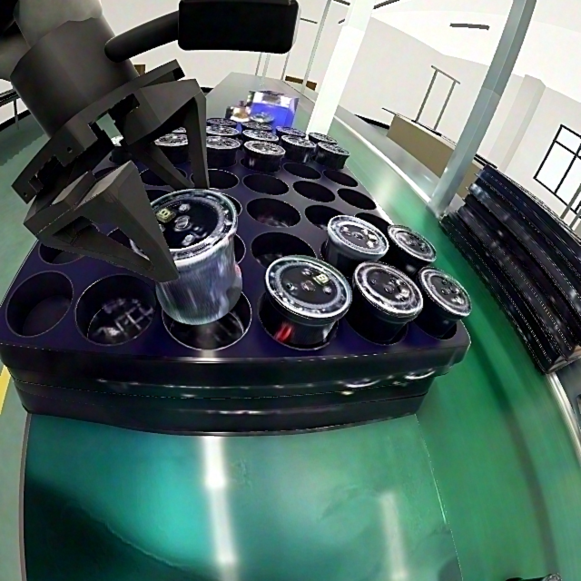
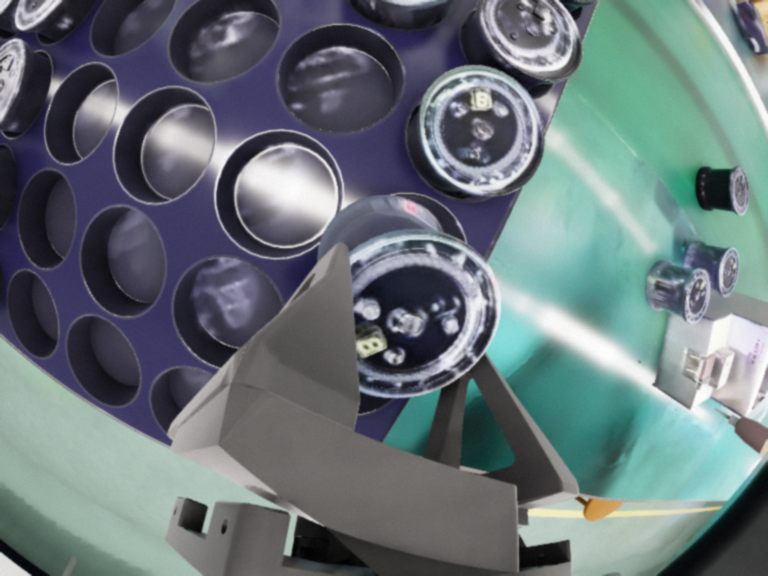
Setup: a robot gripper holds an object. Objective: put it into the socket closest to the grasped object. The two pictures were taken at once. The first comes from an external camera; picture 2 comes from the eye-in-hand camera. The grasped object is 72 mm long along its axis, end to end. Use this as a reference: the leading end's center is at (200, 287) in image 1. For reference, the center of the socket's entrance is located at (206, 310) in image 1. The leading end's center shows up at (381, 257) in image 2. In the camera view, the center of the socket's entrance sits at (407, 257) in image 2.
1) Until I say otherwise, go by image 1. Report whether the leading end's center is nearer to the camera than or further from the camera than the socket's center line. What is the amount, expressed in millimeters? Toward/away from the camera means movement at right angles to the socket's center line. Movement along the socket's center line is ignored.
Further, 16 mm
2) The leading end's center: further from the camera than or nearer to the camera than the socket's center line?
Further
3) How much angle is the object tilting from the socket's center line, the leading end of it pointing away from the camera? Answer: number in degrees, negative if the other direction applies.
6.7
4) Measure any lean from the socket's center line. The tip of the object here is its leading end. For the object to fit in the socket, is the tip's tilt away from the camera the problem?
Yes
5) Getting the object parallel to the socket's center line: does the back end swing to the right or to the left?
Right
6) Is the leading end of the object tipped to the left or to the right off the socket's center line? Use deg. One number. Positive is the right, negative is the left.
10.5
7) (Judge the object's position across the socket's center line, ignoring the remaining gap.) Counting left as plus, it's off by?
6 mm
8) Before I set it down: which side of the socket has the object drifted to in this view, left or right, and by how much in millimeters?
Left, 6 millimeters
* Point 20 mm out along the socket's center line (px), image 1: (206, 293)
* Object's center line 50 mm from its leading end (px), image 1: (187, 244)
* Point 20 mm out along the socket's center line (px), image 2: (415, 262)
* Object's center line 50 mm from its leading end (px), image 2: (400, 299)
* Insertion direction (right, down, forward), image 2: [-0.14, -0.23, 0.96]
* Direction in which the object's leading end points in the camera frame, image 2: [-0.16, -0.44, 0.89]
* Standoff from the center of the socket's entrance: 10 mm
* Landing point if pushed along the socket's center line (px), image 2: (379, 254)
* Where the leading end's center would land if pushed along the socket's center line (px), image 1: (199, 296)
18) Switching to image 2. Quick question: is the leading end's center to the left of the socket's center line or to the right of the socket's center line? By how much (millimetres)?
Left, 17 mm
